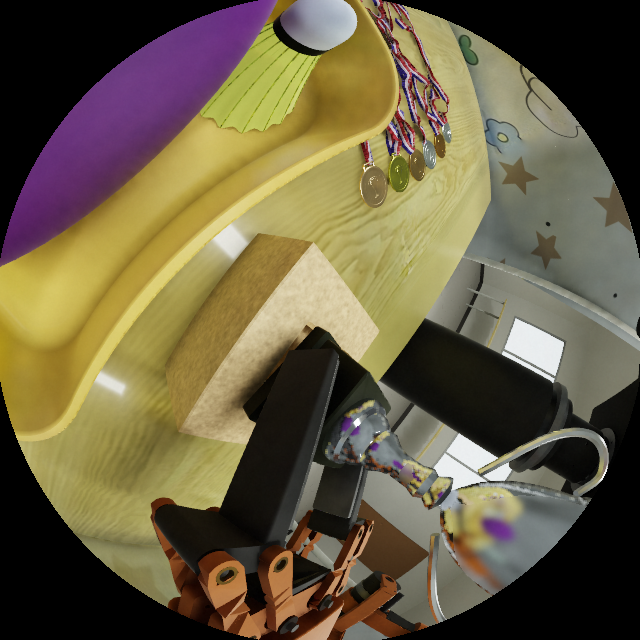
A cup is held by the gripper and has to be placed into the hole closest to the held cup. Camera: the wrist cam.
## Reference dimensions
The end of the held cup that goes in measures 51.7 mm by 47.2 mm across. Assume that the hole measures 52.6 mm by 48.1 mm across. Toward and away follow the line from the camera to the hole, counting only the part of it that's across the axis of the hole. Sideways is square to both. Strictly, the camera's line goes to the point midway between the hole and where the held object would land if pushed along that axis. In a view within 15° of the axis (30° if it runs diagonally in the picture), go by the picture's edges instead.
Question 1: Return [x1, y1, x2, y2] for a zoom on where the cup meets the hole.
[220, 190, 570, 540]
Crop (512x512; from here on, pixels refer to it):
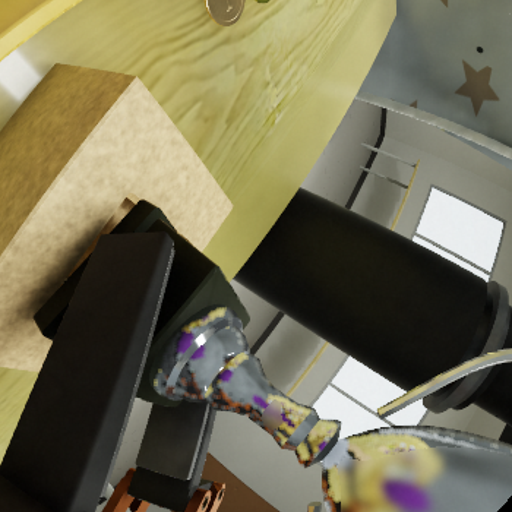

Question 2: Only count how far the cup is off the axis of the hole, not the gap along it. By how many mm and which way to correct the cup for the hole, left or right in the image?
2.3 mm right

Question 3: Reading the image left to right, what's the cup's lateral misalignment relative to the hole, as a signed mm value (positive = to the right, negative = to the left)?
-2.3 mm

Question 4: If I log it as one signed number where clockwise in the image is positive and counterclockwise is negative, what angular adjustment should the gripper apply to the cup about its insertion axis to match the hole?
-10°

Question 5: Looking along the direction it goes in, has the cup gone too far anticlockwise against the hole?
No

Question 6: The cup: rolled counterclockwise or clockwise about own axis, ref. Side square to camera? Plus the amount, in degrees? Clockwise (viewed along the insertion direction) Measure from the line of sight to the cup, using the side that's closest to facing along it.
2° counterclockwise

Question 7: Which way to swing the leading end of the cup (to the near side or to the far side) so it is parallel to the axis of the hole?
Near side
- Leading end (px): [125, 291]
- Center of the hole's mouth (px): [123, 281]
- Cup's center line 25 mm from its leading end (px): [171, 332]
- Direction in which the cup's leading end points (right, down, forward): [-0.60, -0.30, 0.74]
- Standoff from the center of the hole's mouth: 3.8 mm
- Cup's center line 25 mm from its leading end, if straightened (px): [172, 336]
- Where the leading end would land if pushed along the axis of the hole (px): [119, 285]
